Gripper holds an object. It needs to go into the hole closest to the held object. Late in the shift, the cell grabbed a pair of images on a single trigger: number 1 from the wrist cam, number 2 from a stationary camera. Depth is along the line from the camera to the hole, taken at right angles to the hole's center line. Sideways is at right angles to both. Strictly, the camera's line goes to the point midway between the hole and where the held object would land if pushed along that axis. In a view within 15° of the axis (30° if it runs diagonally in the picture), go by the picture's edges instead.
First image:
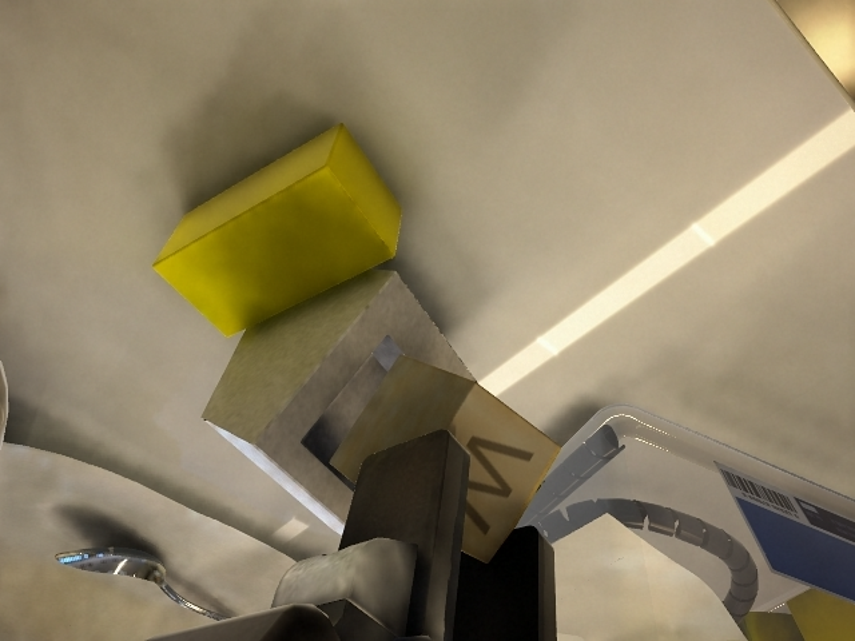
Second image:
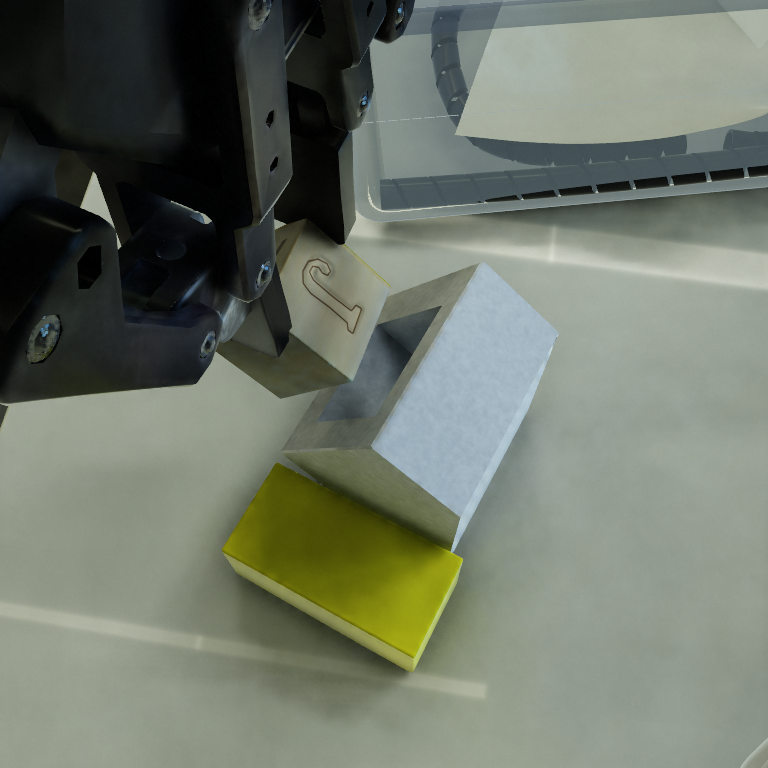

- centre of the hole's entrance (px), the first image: (385, 427)
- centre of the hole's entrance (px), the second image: (376, 366)
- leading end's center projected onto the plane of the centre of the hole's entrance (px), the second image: (372, 374)
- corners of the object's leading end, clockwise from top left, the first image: (398, 351), (480, 411), (419, 512), (327, 462)
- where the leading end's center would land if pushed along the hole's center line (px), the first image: (376, 423)

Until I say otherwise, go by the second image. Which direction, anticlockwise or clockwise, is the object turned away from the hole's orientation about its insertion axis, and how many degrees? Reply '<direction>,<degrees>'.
anticlockwise,12
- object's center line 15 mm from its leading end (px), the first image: (443, 457)
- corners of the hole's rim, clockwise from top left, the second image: (377, 324), (443, 303), (375, 416), (314, 423)
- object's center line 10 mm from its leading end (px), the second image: (308, 320)

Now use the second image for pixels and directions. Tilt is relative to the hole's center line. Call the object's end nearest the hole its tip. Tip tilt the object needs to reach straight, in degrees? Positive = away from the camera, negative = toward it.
-10°

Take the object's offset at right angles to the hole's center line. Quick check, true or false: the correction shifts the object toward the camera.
False

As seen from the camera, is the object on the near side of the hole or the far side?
near
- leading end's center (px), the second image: (335, 343)
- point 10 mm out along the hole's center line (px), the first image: (409, 436)
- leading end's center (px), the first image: (409, 435)

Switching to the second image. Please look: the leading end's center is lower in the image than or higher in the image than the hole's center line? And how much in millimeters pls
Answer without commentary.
2.4 mm lower

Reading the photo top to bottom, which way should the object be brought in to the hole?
Toward the top
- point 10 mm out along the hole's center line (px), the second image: (348, 342)
